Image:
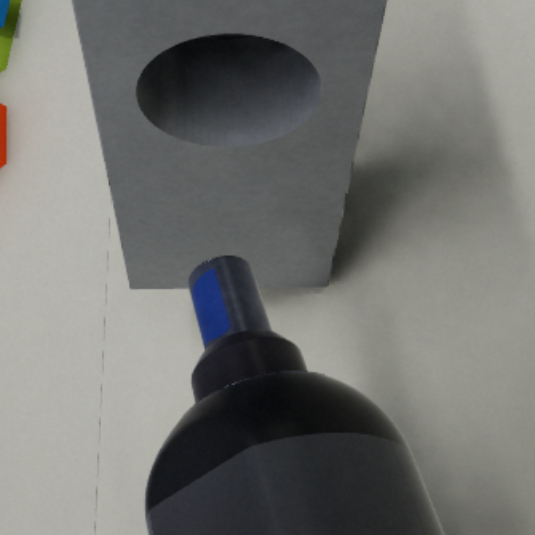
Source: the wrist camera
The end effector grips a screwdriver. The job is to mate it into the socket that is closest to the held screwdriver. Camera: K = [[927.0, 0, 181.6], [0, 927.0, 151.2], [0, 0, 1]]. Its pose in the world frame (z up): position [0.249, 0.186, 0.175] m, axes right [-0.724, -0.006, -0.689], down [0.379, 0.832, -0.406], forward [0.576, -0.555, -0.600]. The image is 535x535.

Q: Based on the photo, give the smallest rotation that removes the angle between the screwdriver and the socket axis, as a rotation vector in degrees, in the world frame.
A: [1, 0, -15]
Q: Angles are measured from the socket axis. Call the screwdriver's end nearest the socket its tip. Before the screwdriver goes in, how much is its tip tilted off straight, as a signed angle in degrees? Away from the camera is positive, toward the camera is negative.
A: +9°
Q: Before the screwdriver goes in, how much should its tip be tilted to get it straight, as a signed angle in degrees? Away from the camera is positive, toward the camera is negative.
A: -9°
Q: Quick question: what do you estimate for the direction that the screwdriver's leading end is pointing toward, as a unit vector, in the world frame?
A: [0.27, -0.96, 0.02]
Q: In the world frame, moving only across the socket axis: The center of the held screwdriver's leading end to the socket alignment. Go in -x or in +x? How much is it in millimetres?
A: -x, 1.7 mm
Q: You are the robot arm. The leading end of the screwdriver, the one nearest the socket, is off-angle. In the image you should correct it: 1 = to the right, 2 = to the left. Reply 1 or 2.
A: 1
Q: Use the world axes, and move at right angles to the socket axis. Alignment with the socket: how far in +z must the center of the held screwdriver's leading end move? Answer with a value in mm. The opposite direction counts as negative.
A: -1.3
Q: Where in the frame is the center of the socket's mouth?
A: (228, 95)
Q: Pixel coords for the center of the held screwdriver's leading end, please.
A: (219, 275)
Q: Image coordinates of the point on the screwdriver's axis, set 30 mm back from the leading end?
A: (271, 455)
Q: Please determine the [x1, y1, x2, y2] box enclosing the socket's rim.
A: [136, 33, 321, 146]
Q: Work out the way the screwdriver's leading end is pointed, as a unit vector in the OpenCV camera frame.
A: [-0.20, -0.71, 0.67]
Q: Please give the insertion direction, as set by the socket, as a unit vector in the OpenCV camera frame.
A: [0.01, -0.83, 0.56]
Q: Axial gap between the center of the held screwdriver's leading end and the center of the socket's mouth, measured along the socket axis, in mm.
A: 34.9 mm
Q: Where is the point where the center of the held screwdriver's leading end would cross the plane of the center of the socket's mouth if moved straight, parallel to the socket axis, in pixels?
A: (216, 95)
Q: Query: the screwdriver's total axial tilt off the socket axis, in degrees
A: 15 degrees
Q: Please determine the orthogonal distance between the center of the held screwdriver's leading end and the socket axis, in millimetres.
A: 2.2 mm
